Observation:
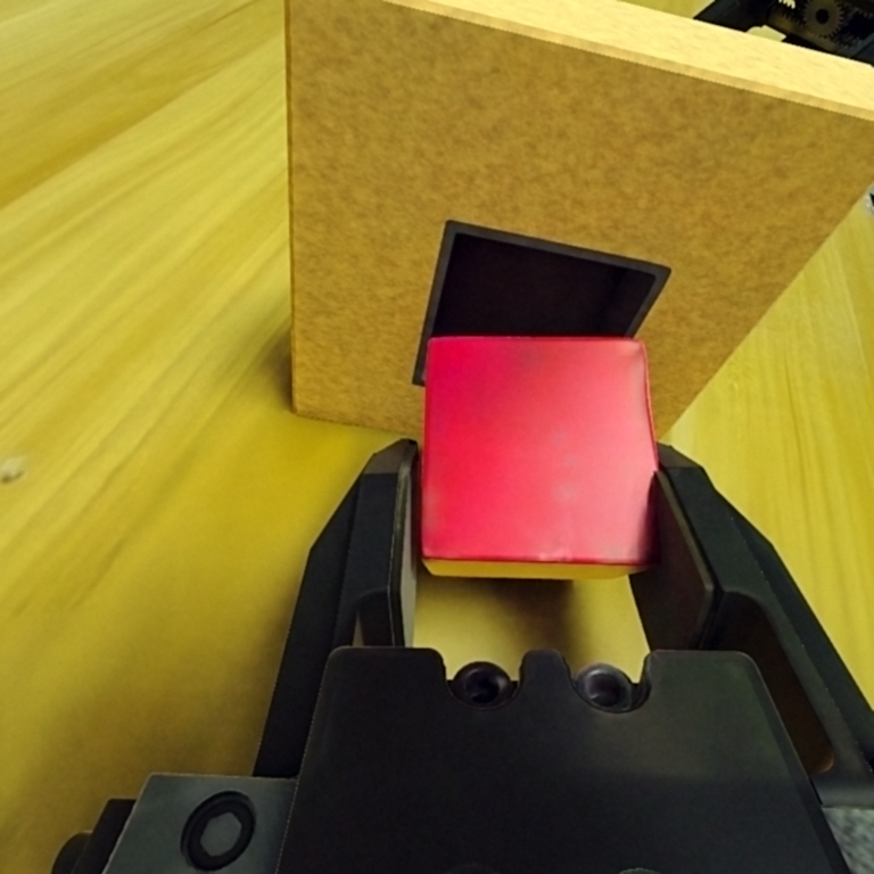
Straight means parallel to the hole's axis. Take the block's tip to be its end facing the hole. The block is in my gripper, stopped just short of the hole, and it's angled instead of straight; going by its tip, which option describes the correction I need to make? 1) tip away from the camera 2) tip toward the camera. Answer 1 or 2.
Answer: 1
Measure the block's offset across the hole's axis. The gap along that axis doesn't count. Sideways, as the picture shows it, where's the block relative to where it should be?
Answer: Too far left
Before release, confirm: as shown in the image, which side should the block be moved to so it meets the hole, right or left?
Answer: Right
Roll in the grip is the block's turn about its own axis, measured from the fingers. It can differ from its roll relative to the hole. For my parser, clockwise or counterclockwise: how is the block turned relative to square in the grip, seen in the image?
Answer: clockwise
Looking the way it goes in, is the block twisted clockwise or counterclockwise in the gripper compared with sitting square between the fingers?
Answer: It's twisted clockwise in the gripper.
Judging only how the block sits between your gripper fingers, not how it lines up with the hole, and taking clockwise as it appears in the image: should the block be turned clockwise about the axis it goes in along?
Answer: No
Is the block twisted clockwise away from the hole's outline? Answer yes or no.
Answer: No
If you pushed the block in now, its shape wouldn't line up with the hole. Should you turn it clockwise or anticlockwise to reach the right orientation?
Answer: Turn it clockwise.
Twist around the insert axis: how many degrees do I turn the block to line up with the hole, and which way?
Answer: 11°, clockwise
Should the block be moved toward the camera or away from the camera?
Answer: toward the camera
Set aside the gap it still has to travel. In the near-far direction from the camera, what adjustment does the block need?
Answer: Move it nearer the camera.
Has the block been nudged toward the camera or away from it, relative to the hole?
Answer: Away from it
